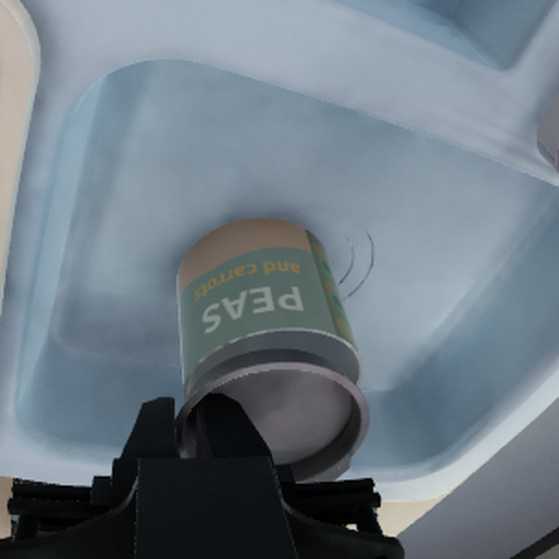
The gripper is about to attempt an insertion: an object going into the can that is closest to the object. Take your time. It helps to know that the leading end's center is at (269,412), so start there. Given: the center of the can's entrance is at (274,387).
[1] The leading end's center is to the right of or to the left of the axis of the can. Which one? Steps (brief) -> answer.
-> Leading end at (269,412), can at (274,387)
Gap along the axis ≈ 6.7 mm
Pushed straight in, it lands at (266,397)
Its miss has a component of 9.6 px to the left
Scale that way ≈ 2.86 px/mm
Offset = 9.6 / 2.86 = 3.4 mm
Answer: Left

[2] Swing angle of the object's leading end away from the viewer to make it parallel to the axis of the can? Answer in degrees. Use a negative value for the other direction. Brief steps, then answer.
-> If it were straight, the object would be seen about 58° from end-on
It's seen about 48° from end-on
Its back end leans 58 - 48 = 10° toward the viewer, so its leading end points away from the viewer
Answer: -10

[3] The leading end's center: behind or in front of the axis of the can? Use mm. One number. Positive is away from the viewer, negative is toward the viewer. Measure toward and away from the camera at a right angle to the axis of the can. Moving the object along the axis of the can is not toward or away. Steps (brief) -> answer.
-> Leading end at (269,412), can at (274,387)
Gap along the axis ≈ 6.7 mm
Pushed straight in, it lands at (266,397)
Its miss has a component of 8.4 px away from the viewer
Scale that way ≈ 1.57 px/mm
Offset = 8.4 / 1.57 = 5.4 mm
Answer: 5.4
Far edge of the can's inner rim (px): (281,429)
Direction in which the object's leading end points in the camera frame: [-0.13, -0.51, 0.85]
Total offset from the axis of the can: 6.3 mm
